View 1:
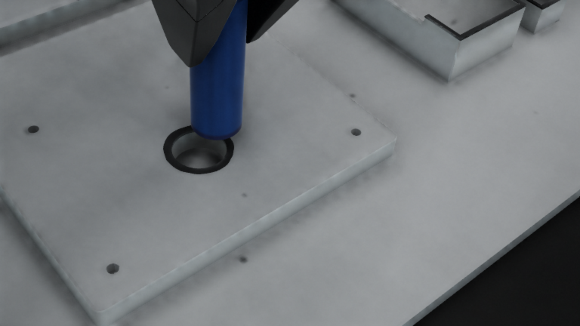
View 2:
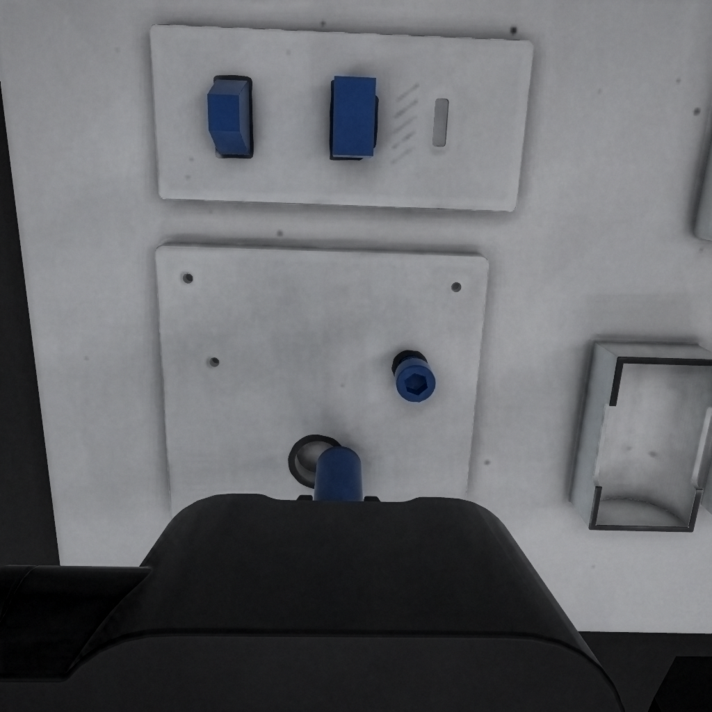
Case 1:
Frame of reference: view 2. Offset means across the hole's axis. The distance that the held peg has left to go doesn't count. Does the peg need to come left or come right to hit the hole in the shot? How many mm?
Left, 7.7 mm
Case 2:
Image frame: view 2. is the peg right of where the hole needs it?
yes
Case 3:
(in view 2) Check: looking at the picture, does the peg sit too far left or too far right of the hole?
Too far right
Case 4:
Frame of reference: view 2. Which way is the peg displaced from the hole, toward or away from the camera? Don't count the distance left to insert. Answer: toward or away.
toward
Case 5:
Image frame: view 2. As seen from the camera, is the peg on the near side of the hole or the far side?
near
